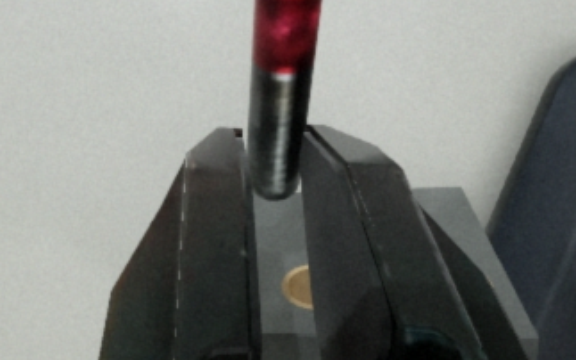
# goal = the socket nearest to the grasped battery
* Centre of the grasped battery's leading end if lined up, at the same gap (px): (307, 178)
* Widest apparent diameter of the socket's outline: 56 px
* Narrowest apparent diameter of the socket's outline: 36 px

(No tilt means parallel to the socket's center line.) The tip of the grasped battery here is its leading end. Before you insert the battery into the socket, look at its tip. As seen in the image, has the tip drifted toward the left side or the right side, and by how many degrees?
The left side, 8 degrees

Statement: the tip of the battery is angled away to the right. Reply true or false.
false
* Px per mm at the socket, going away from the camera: 3.2
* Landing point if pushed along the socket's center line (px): (281, 290)

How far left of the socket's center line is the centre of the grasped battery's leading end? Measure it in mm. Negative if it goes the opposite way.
6.9

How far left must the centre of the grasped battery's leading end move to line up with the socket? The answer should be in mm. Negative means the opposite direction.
-6.9
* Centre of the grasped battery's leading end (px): (271, 183)
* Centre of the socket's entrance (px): (315, 285)
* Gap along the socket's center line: 25.0 mm

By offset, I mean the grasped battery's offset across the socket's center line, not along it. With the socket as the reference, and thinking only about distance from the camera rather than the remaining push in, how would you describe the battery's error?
Closer to the camera than the target

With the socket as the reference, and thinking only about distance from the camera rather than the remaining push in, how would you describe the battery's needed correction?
Further from the camera
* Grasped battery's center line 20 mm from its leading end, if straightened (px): (262, 86)
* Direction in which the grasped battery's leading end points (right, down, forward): [0.00, 0.81, 0.58]

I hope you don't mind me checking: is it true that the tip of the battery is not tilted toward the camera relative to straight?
Yes

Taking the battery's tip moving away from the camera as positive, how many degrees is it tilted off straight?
15°
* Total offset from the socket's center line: 7.0 mm
